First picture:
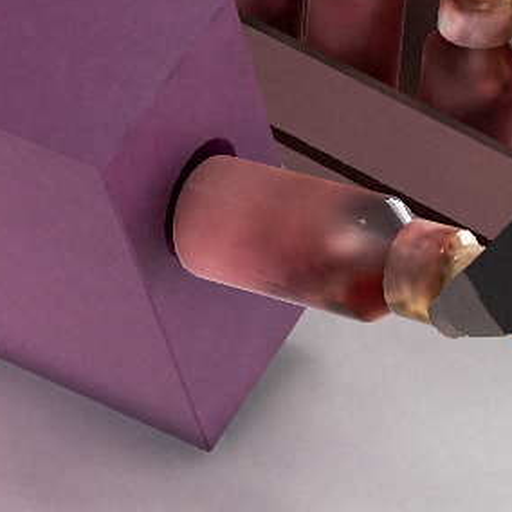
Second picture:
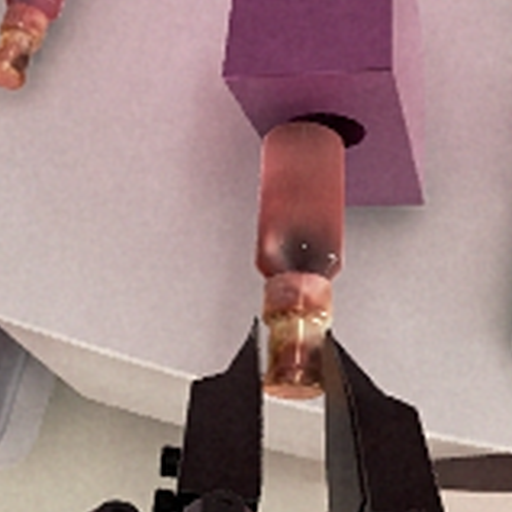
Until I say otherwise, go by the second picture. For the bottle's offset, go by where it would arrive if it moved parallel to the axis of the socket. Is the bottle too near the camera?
Yes

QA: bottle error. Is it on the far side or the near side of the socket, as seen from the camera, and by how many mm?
Near side, 2.4 mm

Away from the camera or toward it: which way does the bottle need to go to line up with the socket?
away

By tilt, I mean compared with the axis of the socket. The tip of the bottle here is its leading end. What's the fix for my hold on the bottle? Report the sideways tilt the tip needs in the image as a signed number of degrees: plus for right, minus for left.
1.5°

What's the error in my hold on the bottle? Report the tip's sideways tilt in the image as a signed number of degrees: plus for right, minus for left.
-1.5°

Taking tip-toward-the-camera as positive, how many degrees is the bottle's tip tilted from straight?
-7.5 degrees

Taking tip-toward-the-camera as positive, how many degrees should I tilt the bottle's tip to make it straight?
7.5 degrees

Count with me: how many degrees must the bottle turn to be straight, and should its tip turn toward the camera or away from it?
7.5 degrees, toward the camera.

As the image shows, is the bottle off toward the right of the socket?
No
